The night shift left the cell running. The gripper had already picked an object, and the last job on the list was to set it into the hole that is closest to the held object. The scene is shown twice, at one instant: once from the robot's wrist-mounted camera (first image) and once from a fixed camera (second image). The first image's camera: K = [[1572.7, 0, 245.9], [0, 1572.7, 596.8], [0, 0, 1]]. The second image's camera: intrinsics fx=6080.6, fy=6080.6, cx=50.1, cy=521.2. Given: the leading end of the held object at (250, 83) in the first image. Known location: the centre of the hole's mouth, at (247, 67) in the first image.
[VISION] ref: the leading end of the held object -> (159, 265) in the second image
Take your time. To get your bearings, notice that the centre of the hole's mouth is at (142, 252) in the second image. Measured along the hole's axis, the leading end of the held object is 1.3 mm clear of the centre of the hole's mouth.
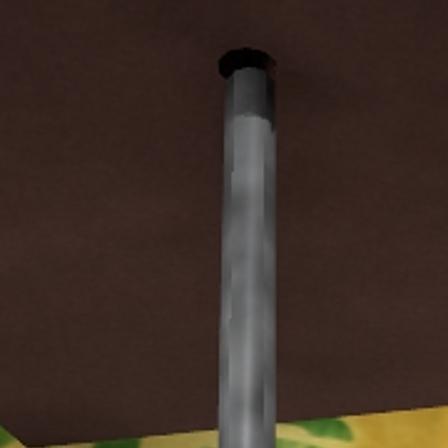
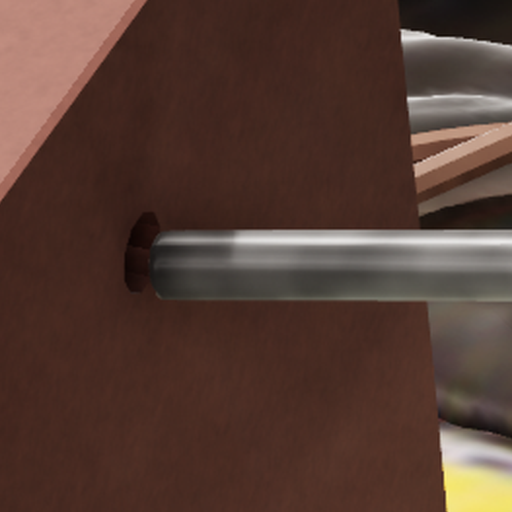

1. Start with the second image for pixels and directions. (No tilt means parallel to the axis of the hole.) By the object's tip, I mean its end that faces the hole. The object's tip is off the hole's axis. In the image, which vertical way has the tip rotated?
Down

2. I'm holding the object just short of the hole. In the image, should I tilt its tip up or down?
Up

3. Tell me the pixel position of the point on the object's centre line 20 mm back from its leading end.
(417, 265)

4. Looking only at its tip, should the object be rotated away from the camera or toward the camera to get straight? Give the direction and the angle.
Toward the camera, 2°

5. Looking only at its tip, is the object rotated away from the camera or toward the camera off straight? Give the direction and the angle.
Away from the camera, 2°

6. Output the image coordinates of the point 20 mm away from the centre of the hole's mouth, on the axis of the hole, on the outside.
(396, 305)

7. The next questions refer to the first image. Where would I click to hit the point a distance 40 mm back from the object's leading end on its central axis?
(247, 410)

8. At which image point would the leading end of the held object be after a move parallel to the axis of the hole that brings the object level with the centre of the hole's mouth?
(251, 73)

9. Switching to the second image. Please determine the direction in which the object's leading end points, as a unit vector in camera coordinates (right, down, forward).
[-0.91, -0.02, 0.42]

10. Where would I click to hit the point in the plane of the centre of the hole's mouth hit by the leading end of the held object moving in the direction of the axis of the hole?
(143, 262)

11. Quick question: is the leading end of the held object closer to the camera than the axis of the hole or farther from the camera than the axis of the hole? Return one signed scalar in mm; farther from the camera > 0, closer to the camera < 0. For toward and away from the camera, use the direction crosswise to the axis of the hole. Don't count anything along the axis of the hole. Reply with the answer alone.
0.6

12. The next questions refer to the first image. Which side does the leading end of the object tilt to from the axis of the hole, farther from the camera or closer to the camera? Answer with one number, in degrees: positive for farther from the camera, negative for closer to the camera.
11

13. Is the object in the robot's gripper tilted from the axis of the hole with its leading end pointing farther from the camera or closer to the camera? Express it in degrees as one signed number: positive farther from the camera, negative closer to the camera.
11

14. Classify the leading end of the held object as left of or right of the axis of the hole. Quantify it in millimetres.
right, 0.4 mm

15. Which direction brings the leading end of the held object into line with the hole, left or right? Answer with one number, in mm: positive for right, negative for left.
-0.4
